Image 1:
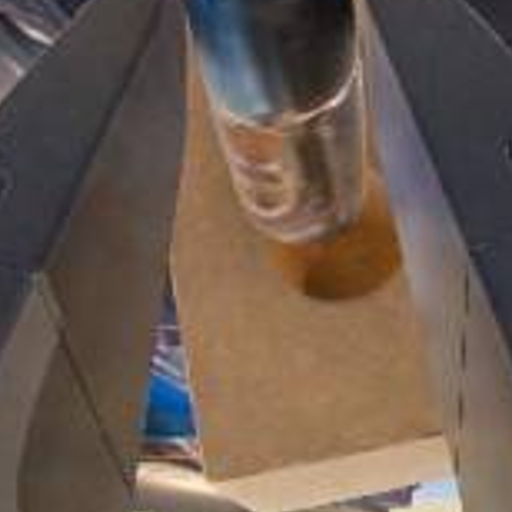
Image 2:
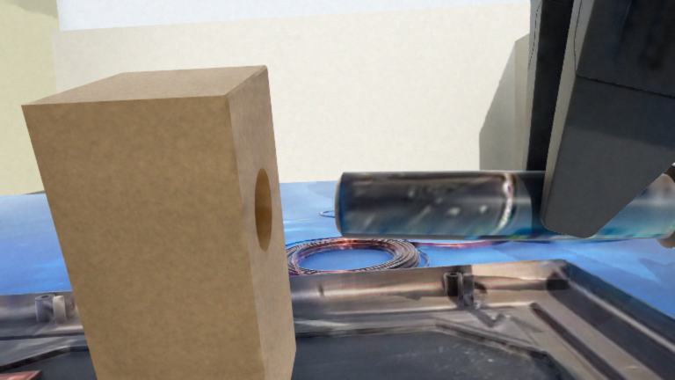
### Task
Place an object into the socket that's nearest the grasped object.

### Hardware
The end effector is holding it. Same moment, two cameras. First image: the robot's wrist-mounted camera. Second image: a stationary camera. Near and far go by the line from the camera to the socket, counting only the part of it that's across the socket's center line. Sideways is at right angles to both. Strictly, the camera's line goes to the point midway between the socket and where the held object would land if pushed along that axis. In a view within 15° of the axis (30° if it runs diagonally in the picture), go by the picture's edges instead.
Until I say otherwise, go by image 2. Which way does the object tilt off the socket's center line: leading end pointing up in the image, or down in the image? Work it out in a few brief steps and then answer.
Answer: Leading end at (338, 204)
50 mm back along its center line: (541, 205)
If it were straight, that would be at (535, 197)
The difference has a component of 7.9 px down in the image
At about 4.03 px/mm, that's 7.9 / 4.03 = 2.0 mm
Its back end leans asin(2.0 / 50) = 2° that way, so its leading end points up in the image
Answer: up
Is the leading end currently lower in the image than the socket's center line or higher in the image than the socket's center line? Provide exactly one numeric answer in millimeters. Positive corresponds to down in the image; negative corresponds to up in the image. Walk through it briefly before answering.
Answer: Leading end at (338, 204), socket at (264, 209)
Gap along the axis ≈ 19.1 mm
Pushed straight in, it lands at (265, 207)
Its miss has a component of 2.2 px up in the image
Scale that way ≈ 3.86 px/mm
Offset = 2.2 / 3.86 = 0.6 mm
Answer: -0.6
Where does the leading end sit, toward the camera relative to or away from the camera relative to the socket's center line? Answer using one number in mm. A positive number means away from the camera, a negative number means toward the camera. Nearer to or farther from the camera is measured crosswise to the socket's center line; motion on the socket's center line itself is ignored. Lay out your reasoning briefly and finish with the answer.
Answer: Image 2: leading end at (338, 204), socket at (264, 209)
Image 1: leading end at (303, 189), socket at (338, 231)
Let g be the gap along the axis, d the offset away from image 2's camera, and s the offset downward in image 2
s ≈ -0.6 mm
In image 2 it looks 19.1 mm out along the axis: 0.98 g + 0.2 d = 19.1
In image 1 it looks -1.8 mm across the axis (right is positive): -0.82 d + 0.57 s = -1.8
Solving: g = 19.1 mm, d = 1.8 mm
Answer: 1.8
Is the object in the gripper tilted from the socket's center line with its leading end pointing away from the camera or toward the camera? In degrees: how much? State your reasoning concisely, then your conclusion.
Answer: Leading end at (338, 204)
50 mm back along its center line: (541, 205)
If it were straight, that would be at (535, 197)
The difference has a component of 6.6 px toward the camera
At about 1.36 px/mm, that's 6.6 / 1.36 = 4.9 mm
Its back end leans asin(4.9 / 50) = 6° that way, so its leading end points away from the camera
Answer: 6 deg away
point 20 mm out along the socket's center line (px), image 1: (316, 184)
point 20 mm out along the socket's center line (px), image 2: (341, 207)
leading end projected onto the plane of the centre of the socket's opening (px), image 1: (325, 233)
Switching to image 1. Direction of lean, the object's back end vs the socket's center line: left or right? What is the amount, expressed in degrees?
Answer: 6 deg right
